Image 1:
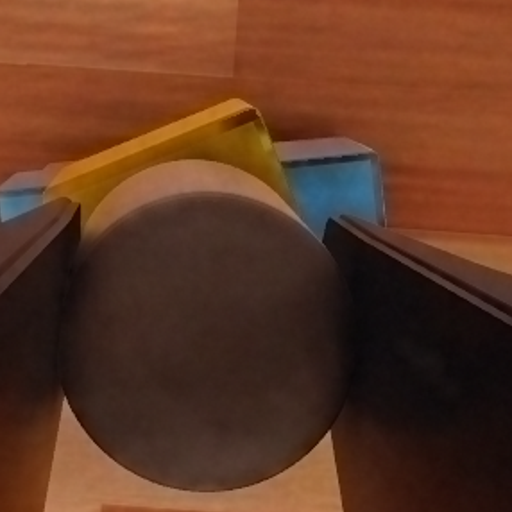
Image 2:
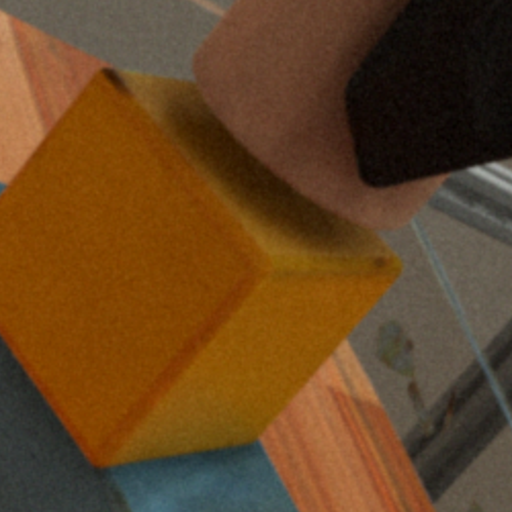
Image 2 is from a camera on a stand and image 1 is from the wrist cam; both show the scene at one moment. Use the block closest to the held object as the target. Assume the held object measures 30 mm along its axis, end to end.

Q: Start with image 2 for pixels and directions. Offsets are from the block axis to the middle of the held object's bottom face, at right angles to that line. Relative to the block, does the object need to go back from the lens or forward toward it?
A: Forward toward the lens, 1.1 mm.

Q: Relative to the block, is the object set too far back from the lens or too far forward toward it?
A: Too far back from the lens, 1.1 mm.

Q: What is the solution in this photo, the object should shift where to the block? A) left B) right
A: A

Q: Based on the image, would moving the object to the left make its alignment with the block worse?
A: No

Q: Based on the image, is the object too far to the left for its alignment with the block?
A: No
